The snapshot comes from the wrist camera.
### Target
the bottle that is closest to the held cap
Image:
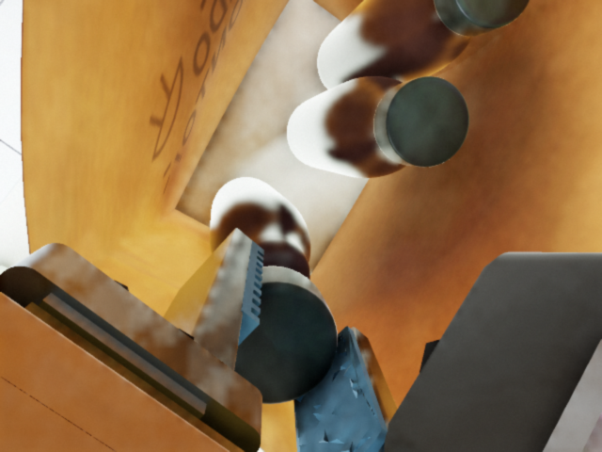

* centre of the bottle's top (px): (277, 281)
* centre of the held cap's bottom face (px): (270, 321)
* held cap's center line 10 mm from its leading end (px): (272, 337)
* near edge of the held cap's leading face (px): (250, 268)
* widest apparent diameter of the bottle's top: 60 px
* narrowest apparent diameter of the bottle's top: 56 px
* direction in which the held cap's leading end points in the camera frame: [-0.13, -0.20, 0.97]
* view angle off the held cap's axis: 24°
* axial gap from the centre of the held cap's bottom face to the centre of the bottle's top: 38 mm
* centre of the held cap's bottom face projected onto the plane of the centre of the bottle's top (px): (257, 279)
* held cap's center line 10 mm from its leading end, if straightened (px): (275, 336)
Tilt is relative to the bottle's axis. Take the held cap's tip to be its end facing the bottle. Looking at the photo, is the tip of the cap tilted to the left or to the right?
To the right.
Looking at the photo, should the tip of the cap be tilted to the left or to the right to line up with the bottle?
To the left.
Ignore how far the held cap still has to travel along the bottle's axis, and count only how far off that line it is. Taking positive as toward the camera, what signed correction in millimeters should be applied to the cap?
-3 mm
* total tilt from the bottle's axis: 3°
